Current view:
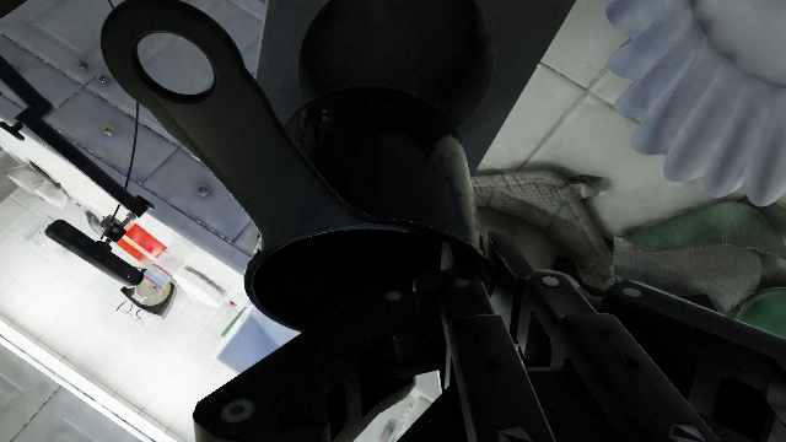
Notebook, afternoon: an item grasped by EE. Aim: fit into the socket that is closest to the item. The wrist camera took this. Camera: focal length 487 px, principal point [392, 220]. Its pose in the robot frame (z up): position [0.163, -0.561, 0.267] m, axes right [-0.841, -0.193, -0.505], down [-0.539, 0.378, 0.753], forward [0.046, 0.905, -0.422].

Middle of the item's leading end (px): [371, 154]
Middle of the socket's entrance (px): [397, 74]
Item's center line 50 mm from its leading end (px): [370, 266]
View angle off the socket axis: 31 degrees
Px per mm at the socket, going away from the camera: 2.4
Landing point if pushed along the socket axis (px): [367, 128]
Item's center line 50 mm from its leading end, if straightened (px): [387, 254]

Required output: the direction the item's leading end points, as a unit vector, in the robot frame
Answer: [0.48, 0.23, -0.85]

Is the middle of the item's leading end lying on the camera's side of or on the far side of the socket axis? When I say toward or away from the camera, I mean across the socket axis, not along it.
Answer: Far side

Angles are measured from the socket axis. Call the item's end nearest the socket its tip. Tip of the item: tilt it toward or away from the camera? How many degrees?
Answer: Away, 6°

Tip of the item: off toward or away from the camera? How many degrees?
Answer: Toward, 6°

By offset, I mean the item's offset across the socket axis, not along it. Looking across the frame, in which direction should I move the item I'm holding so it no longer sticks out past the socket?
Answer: To the right.

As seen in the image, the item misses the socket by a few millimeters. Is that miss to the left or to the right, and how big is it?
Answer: To the left, 16 mm

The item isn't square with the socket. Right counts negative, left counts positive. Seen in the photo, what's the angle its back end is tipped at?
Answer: 7°

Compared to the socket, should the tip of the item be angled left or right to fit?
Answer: Left.
